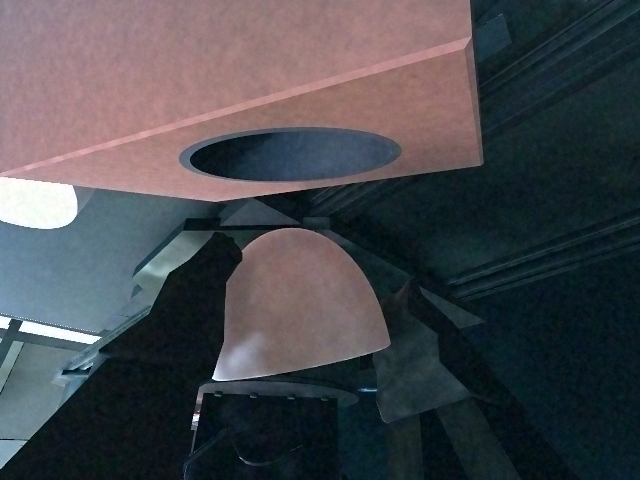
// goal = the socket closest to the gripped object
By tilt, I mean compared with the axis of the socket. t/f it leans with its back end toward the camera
true

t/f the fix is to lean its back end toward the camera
false

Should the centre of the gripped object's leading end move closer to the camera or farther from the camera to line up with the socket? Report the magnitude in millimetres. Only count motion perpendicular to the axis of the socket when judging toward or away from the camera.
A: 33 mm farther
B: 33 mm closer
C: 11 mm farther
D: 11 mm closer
D

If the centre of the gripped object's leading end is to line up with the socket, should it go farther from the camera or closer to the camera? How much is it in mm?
11 mm closer

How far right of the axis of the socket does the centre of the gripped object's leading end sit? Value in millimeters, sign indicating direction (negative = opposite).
-3

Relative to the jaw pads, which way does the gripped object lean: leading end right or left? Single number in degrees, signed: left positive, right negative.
+20

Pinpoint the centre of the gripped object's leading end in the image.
[282, 231]

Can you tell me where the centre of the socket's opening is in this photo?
[293, 163]

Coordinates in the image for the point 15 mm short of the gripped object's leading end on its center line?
[292, 295]

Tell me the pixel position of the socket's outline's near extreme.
[294, 131]

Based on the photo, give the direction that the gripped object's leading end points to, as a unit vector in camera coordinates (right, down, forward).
[-0.18, -0.95, 0.24]

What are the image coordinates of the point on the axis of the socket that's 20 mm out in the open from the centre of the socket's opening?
[298, 261]

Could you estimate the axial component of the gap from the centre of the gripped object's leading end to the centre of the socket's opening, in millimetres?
13

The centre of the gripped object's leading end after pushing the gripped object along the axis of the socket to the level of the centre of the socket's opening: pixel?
[279, 174]

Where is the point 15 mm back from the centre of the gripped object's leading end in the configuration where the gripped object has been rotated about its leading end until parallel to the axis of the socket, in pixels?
[286, 295]

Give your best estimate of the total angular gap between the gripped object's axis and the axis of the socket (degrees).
15
